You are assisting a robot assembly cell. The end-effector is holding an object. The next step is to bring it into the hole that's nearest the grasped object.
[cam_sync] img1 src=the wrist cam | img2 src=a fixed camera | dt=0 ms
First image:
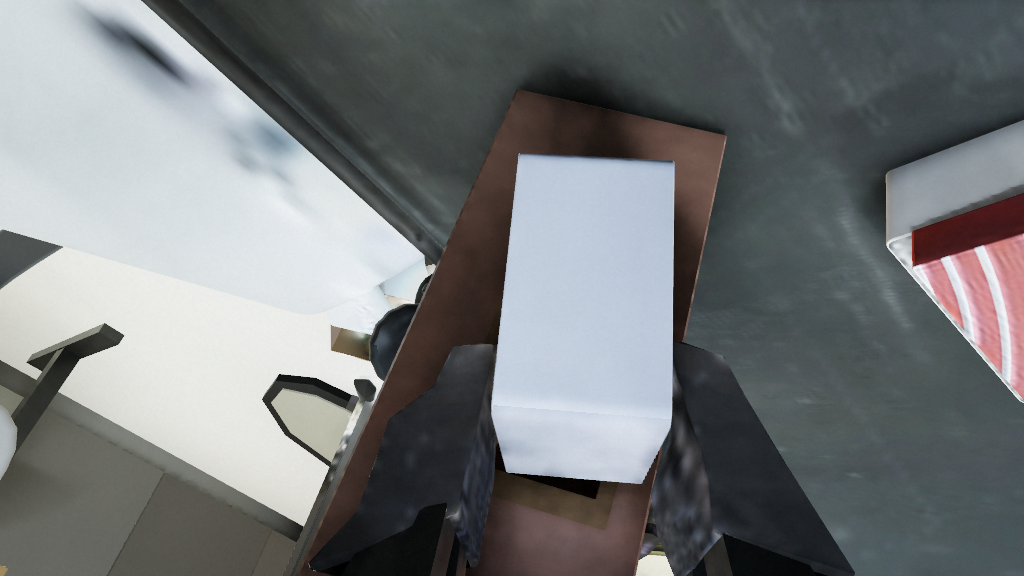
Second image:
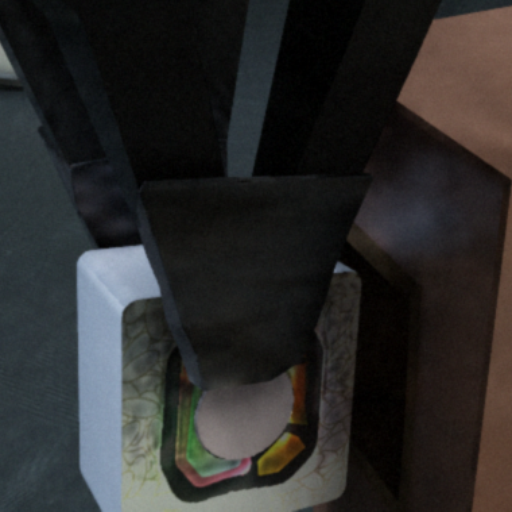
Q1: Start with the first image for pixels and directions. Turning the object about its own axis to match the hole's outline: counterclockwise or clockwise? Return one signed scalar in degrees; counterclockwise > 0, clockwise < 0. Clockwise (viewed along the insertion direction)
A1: -11
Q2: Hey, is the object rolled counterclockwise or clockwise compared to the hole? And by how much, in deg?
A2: 11° counterclockwise
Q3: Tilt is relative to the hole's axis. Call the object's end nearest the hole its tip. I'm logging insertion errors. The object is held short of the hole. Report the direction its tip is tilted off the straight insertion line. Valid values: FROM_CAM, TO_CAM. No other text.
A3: FROM_CAM
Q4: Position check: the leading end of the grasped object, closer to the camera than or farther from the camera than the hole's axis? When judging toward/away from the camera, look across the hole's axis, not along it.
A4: closer
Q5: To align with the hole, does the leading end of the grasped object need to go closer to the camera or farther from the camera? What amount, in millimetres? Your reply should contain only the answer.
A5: 1 mm farther
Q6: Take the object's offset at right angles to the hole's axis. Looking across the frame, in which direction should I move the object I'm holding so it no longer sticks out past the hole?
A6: To the left.
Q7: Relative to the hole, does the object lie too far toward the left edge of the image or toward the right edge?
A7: It lies too far toward the right edge.
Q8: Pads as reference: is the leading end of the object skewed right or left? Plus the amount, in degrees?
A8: 1° right
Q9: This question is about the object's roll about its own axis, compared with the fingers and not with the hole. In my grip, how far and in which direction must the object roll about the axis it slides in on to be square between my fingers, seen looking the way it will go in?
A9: 3° counterclockwise
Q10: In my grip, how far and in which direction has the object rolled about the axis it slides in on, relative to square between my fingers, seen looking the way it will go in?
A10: 3° clockwise
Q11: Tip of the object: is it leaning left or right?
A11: Right.
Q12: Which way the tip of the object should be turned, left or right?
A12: It should be turned to the left.
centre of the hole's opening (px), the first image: [558, 375]
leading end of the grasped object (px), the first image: [580, 368]
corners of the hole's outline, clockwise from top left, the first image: [525, 272], [647, 303], [598, 500], [457, 457]
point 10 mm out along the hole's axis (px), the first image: [562, 347]
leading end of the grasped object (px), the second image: [319, 359]
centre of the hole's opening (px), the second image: [365, 365]
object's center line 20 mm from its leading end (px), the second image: [207, 380]
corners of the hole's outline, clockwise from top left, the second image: [331, 225], [411, 304], [399, 503], [331, 411]
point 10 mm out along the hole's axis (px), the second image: [312, 384]
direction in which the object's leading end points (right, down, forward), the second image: [0.87, -0.09, 0.49]
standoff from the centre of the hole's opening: 7 mm
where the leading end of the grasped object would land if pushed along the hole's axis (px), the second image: [355, 347]
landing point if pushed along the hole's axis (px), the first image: [576, 386]
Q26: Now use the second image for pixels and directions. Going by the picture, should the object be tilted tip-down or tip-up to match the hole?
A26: tip-up
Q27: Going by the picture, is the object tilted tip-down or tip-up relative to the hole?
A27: tip-down
